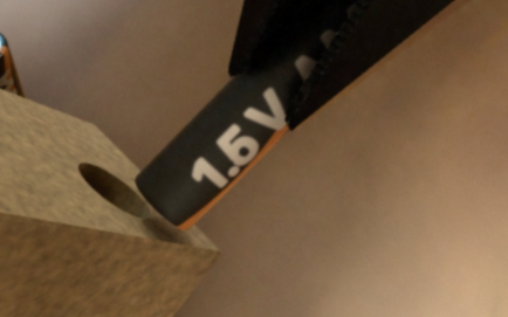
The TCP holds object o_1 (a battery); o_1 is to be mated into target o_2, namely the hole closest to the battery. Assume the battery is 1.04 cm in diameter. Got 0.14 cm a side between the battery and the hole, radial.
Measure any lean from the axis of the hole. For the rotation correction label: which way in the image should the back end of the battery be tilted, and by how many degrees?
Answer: Left, 8°

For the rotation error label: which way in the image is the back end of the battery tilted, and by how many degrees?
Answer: Right, 8°

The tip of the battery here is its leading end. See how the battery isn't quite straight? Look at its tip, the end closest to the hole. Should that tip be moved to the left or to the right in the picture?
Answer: Right

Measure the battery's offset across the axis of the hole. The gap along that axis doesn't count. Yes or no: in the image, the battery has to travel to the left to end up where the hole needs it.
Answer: Yes

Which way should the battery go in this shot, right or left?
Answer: It should go left.

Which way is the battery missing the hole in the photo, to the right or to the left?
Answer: It's missing it to the right.

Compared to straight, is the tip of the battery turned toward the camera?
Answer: Yes

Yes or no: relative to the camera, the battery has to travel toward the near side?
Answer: No

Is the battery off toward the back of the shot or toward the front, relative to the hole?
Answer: Toward the front
